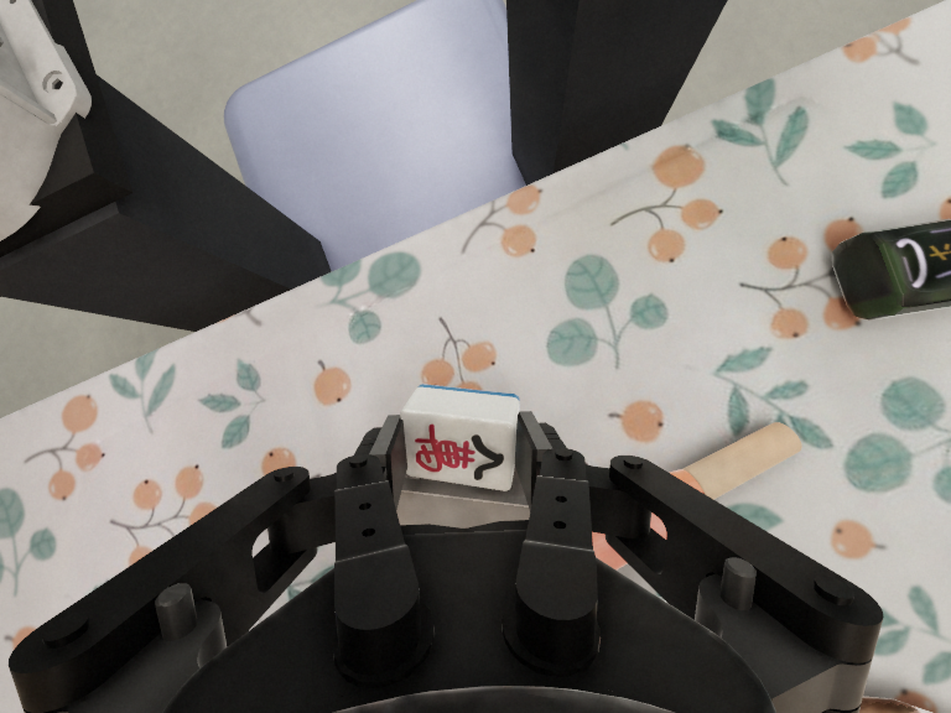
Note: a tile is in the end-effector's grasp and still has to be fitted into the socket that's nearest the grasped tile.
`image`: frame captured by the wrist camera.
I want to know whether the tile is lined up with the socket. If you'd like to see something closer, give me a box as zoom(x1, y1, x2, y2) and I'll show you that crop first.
zoom(350, 360, 560, 570)
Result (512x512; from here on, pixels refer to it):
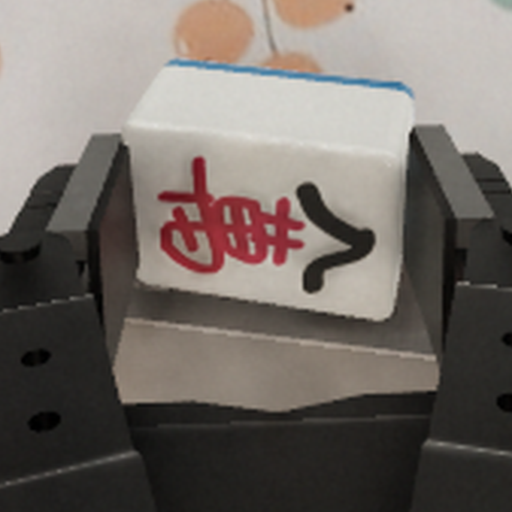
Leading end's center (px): (275,261)
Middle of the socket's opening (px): (273,256)
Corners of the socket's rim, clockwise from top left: (167,203), (403,228), (396,319), (130,287)
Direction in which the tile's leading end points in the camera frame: [0.00, 0.90, 0.43]
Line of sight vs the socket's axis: 49.6 degrees
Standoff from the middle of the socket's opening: 1 mm
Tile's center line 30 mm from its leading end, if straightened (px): (276,112)
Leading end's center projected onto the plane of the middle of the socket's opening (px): (275,267)
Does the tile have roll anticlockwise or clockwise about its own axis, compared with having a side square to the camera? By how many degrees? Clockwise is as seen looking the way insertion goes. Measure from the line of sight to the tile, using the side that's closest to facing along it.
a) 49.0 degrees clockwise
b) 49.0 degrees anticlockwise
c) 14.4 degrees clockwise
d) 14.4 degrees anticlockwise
c
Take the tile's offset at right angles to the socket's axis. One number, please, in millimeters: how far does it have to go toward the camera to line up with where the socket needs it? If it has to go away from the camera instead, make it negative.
-3 mm
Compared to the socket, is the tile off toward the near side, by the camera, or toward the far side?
Toward the near side, 3 mm.
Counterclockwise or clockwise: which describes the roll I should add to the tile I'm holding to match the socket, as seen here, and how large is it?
Counterclockwise, 3.9°.
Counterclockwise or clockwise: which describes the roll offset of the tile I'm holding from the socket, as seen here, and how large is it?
Clockwise, 3.9°.
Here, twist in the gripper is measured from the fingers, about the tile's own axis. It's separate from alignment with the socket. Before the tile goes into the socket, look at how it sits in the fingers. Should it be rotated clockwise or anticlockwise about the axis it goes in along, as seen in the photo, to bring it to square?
It should be rotated anticlockwise.
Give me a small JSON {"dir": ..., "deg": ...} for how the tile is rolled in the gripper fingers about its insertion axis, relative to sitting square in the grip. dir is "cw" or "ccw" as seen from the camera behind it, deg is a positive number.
{"dir": "cw", "deg": 15.0}
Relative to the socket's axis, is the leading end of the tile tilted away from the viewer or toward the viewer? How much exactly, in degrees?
Away, 0.7 degrees
